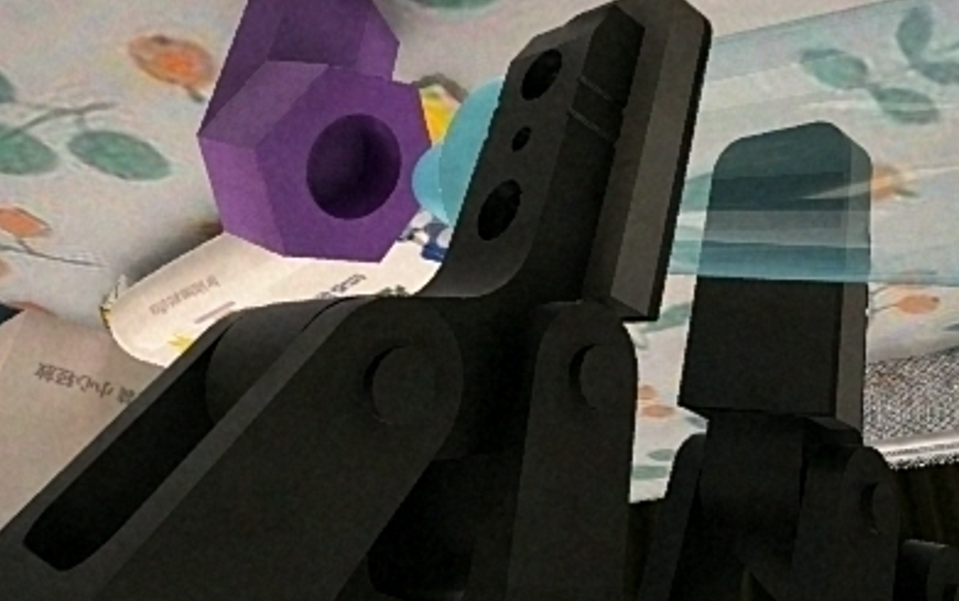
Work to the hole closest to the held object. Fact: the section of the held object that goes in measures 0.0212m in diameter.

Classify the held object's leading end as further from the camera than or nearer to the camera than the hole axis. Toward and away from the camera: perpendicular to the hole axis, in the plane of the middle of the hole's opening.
Nearer
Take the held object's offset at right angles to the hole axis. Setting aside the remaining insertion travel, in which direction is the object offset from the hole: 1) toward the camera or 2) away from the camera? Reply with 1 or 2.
1
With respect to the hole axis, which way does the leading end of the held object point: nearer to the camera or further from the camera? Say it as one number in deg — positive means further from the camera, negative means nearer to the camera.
5
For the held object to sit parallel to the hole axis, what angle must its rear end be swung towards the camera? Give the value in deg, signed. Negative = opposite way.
-5
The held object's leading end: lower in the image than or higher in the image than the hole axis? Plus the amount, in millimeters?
Higher, 0.7 mm
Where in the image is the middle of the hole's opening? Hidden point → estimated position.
(355, 166)
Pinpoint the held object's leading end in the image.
(437, 181)
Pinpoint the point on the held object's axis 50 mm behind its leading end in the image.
(629, 163)
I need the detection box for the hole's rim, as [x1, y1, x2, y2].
[306, 114, 401, 219]
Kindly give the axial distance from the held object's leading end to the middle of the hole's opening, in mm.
34.7 mm
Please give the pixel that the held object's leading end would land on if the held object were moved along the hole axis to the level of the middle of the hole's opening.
(343, 159)
